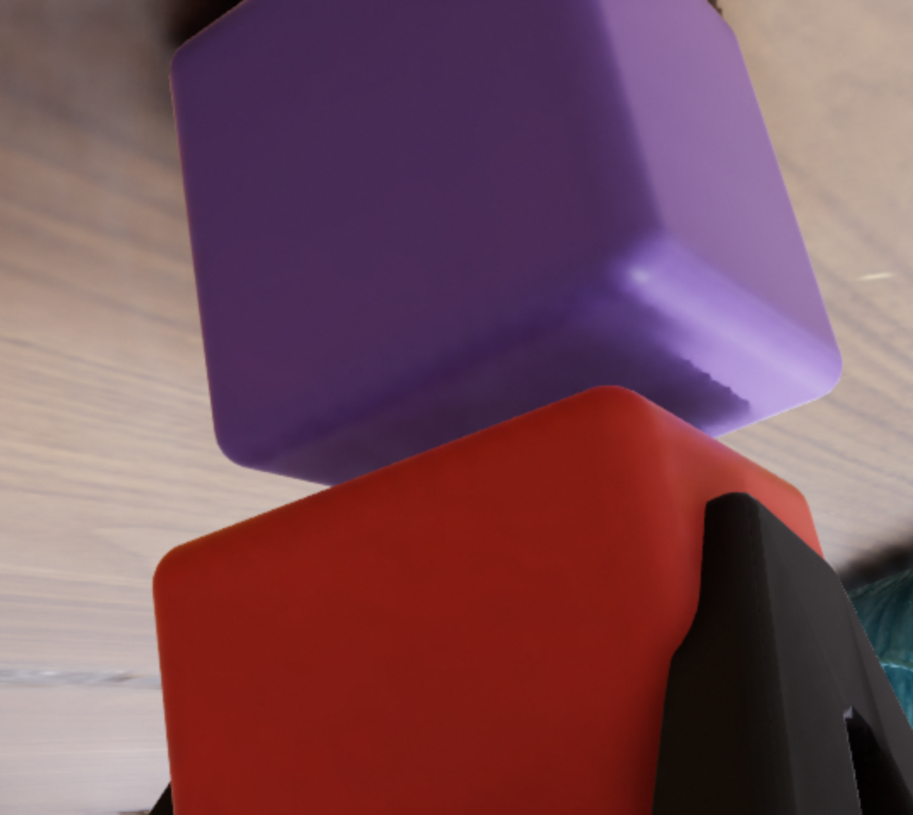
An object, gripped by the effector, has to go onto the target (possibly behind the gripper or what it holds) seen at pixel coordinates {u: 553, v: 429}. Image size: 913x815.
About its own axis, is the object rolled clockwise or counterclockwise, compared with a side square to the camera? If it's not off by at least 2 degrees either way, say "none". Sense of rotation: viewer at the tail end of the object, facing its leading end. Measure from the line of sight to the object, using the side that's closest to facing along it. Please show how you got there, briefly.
Across its leading end, its midline runs from (304, 577) to (726, 431)
Square to the camera, that would run from (257, 559) to (738, 461)
So it's rolled about 26° counterclockwise
Answer: counterclockwise
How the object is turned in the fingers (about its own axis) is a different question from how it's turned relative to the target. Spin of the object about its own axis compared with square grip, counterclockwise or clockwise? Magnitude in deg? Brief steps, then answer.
Across its leading end, its midline runs from (304, 577) to (726, 431)
Square in the fingers, that would run from (321, 580) to (714, 425)
So it's rolled about 7° clockwise
Answer: clockwise, 7 degrees
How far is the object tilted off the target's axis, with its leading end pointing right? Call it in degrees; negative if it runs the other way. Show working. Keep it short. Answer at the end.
Leading end at (498, 510)
20 mm back along its center line: (547, 755)
If it were straight, that would be at (549, 754)
The difference has a component of 2.4 px left
At about 12.95 px/mm, that's 2.4 / 12.95 = 0.2 mm
Its tail end leans asin(0.2 / 20) = 1° that way, so its leading end points right
Answer: 1
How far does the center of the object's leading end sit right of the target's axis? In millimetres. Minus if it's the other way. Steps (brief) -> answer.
Leading end at (498, 510), target at (553, 429)
Gap along the axis ≈ 6.3 mm
Pushed straight on, it lands at (483, 440)
Its miss has a component of 70.5 px left
Scale that way ≈ 11.77 px/mm
Offset = 70.5 / 11.77 = 6.0 mm
Answer: -6.0
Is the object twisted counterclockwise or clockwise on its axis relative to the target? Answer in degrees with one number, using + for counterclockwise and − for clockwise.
-4
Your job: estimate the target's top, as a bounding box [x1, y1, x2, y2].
[213, 264, 852, 530]
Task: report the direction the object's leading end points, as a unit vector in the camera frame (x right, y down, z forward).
[-0.19, -0.92, 0.35]
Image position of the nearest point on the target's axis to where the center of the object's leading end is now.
(569, 498)
